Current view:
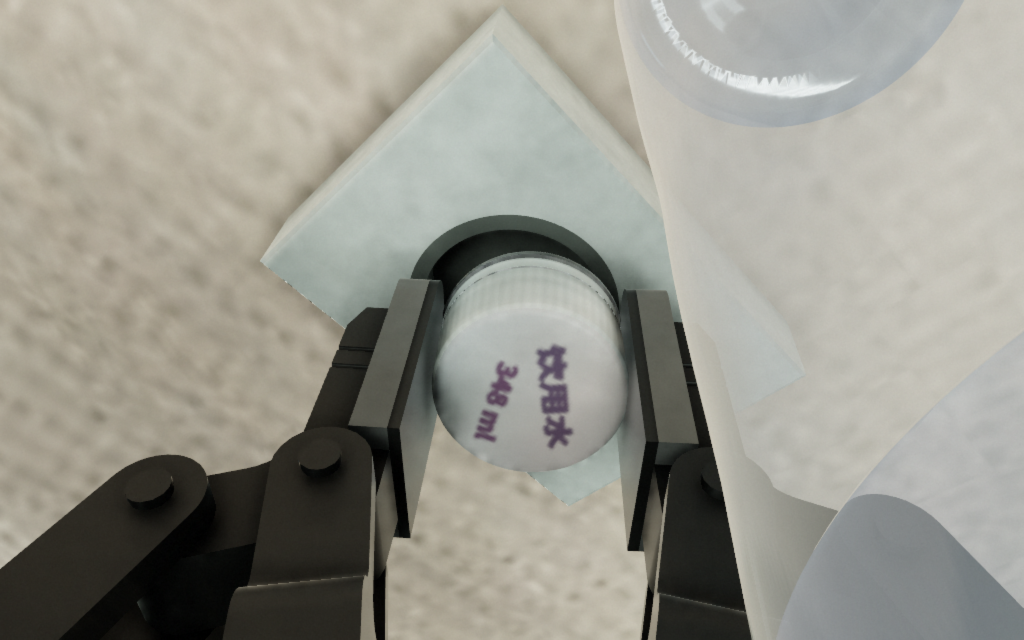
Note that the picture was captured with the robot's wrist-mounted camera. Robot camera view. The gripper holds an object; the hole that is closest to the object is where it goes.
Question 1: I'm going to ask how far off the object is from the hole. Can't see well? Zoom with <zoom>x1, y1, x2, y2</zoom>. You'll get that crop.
<zoom>290, 190, 700, 600</zoom>
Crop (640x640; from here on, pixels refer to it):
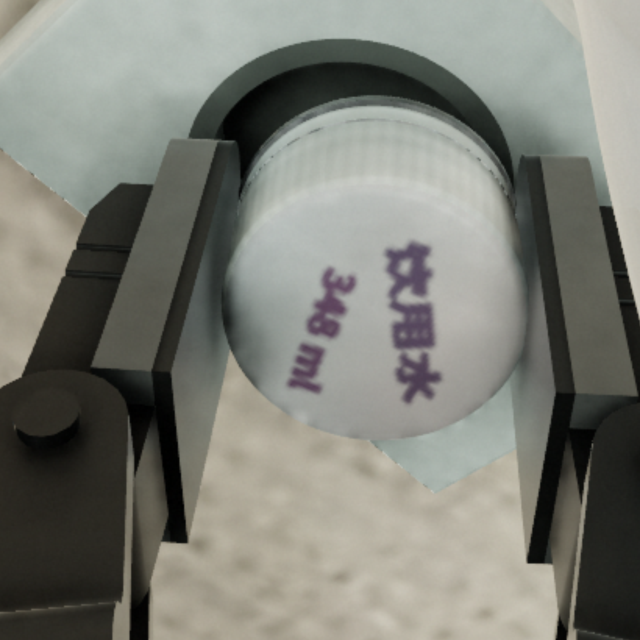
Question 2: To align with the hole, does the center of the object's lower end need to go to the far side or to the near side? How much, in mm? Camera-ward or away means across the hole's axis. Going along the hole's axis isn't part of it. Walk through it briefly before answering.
Leading end at (376, 226), hole at (347, 185)
Gap along the axis ≈ 9.6 mm
Pushed straight in, it lands at (380, 177)
Its miss has a component of 12.0 px to the near side
Scale that way ≈ 6.94 px/mm
Offset = 12.0 / 6.94 = 1.7 mm
Answer: Far side, 1.7 mm
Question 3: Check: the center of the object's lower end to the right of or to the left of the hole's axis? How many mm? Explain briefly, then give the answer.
Leading end at (376, 226), hole at (347, 185)
Gap along the axis ≈ 9.6 mm
Pushed straight in, it lands at (380, 177)
Its miss has a component of 31.8 px right
Scale that way ≈ 8.49 px/mm
Offset = 31.8 / 8.49 = 3.7 mm
Answer: Right, 3.7 mm
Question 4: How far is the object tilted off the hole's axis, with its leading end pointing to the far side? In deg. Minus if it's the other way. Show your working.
If it were straight, the object would be seen about 37° from end-on
It's seen about 28° from end-on
Its back end leans 37 - 28 = 9° to the near side, so its leading end points to the far side
Answer: +9
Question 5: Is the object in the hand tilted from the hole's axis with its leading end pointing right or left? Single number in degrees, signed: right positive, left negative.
0
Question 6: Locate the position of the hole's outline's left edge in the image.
(208, 169)
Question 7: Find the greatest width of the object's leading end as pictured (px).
283 px
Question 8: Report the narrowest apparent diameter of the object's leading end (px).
249 px
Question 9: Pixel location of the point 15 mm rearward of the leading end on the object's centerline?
(370, 297)
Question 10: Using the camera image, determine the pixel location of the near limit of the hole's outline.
(360, 62)
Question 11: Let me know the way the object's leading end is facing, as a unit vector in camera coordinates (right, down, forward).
[0.06, -0.45, 0.89]
